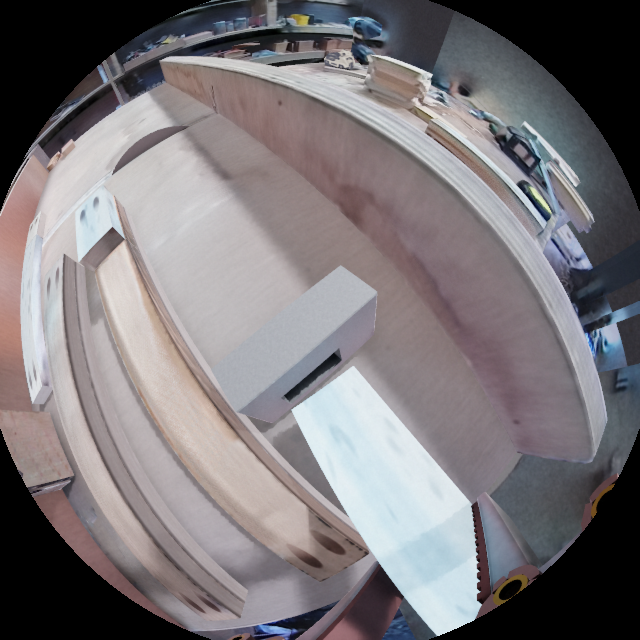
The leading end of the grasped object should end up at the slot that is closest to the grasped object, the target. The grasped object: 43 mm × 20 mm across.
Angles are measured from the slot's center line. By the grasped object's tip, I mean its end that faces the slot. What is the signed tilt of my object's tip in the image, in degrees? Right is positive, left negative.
8°
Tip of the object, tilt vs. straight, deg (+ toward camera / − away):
-20°
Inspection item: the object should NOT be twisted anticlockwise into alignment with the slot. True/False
True
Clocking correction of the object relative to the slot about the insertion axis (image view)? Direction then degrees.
CW 4 deg
